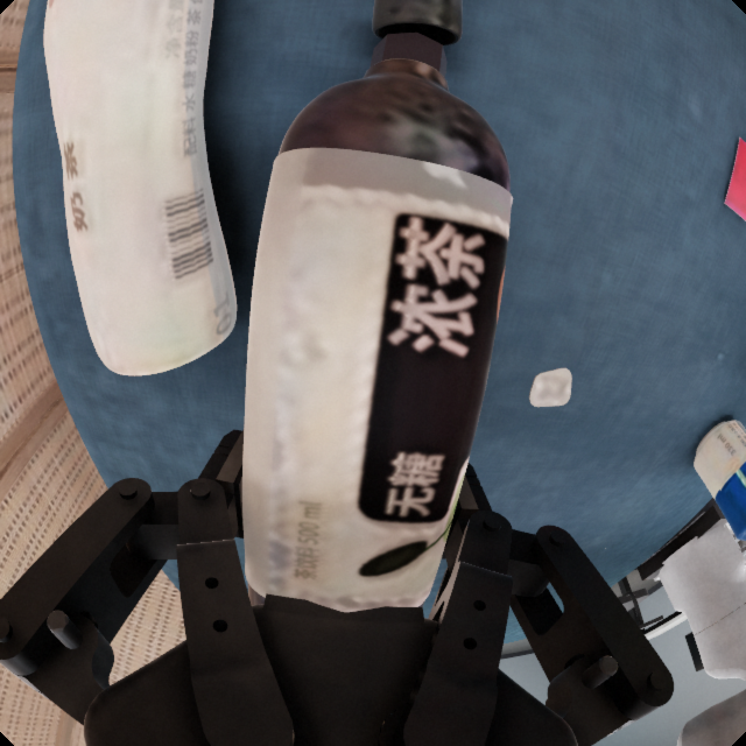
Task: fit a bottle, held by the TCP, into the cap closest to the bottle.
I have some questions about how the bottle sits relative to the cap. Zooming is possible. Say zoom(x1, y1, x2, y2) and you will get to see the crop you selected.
zoom(250, 0, 610, 360)
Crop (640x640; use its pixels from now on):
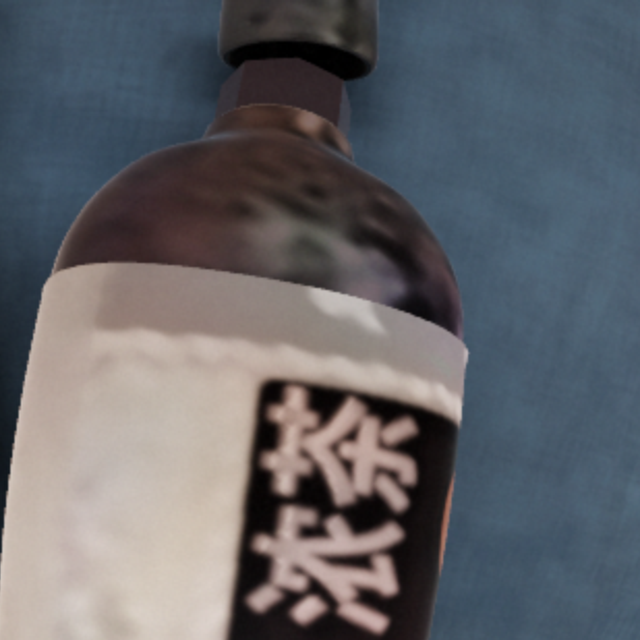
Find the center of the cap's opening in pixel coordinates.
[297, 62]
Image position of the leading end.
[286, 95]
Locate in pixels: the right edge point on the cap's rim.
[367, 70]
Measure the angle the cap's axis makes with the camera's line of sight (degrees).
70
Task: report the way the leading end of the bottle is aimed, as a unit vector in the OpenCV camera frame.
[0.14, -0.97, -0.20]
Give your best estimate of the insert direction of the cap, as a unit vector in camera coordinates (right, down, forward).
[0.05, -0.82, -0.57]
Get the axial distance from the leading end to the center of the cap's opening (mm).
7.3
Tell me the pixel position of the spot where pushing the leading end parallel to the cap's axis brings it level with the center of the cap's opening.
[288, 61]
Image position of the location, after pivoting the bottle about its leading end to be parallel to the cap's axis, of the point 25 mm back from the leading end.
[279, 220]
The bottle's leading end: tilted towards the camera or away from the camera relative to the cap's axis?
away
